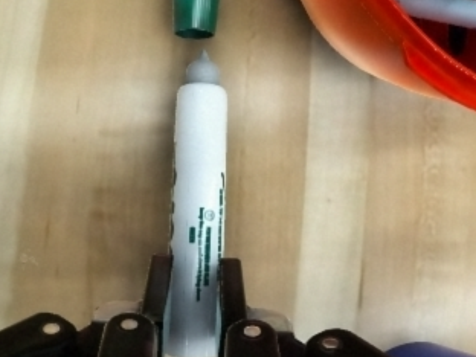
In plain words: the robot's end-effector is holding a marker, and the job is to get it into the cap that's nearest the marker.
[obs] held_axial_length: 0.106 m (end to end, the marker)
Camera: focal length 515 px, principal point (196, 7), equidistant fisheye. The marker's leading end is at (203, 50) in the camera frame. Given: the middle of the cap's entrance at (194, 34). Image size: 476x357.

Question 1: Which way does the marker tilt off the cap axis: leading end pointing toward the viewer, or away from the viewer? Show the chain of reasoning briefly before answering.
If it were straight, the marker would be seen about 78° from end-on
It's seen about 68° from end-on
Its back end leans 78 - 68 = 10° toward the viewer, so its leading end points away from the viewer
Answer: Away

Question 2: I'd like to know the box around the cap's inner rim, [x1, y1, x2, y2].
[175, 29, 213, 38]

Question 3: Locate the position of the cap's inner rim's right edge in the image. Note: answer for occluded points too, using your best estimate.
(213, 35)

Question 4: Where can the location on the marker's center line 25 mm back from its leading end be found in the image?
(201, 117)

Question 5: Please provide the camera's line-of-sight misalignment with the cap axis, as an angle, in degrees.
76

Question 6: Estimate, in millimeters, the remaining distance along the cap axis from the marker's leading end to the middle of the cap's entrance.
5.7 mm

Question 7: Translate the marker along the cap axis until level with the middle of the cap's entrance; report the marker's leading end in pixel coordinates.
(204, 34)

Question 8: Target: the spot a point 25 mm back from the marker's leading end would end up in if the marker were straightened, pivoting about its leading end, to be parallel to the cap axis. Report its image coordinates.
(201, 119)

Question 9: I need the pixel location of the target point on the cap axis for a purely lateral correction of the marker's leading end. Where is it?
(193, 49)

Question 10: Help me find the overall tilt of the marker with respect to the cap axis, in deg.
9
